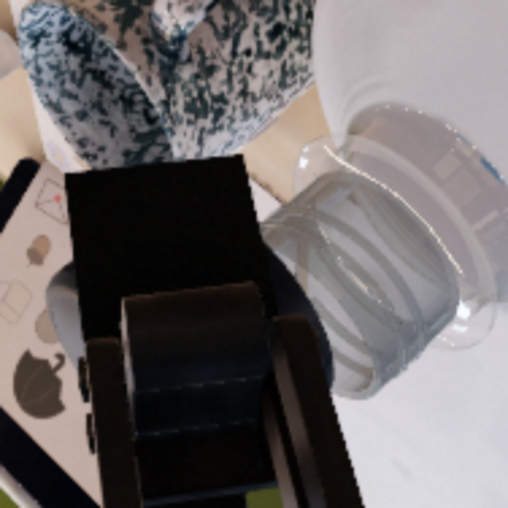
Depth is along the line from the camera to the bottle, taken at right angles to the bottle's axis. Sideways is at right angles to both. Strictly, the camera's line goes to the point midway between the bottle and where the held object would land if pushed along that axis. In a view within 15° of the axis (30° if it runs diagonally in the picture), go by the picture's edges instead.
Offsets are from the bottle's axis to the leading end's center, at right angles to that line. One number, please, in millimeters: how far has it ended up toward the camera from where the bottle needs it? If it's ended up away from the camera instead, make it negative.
+3.4 mm
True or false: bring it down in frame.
True
